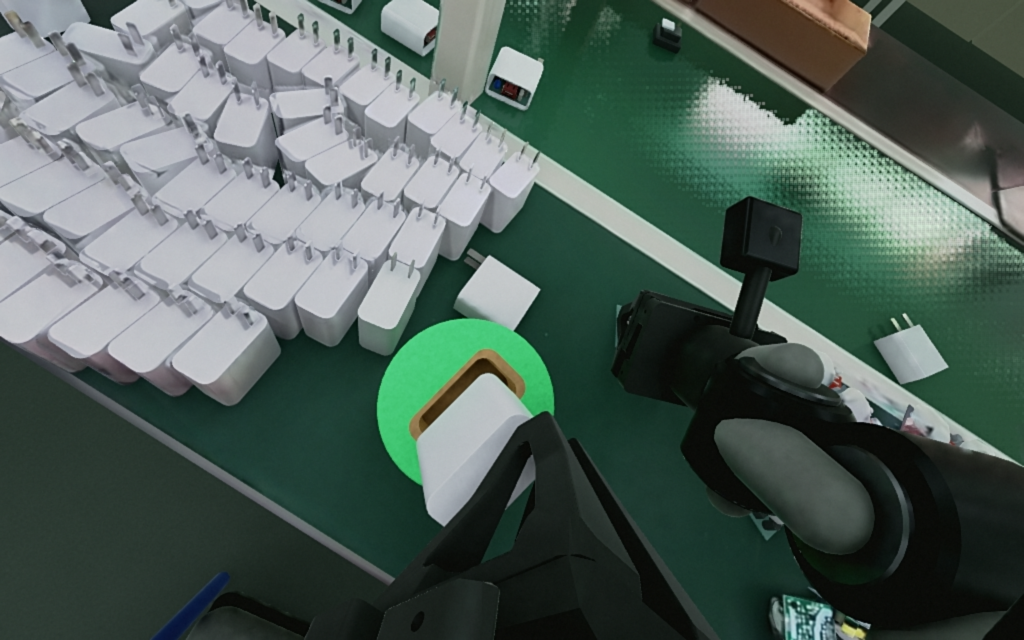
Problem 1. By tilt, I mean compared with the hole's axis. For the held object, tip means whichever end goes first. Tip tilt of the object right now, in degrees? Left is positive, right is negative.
+7.0°
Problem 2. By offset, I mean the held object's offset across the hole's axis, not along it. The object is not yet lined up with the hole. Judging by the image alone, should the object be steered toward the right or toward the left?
Toward the right
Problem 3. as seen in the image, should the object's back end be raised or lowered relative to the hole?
it should be raised.
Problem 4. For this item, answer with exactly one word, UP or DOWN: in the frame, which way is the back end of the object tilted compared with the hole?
DOWN
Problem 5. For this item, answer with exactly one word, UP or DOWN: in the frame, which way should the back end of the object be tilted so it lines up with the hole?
UP
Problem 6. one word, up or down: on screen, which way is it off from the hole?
down
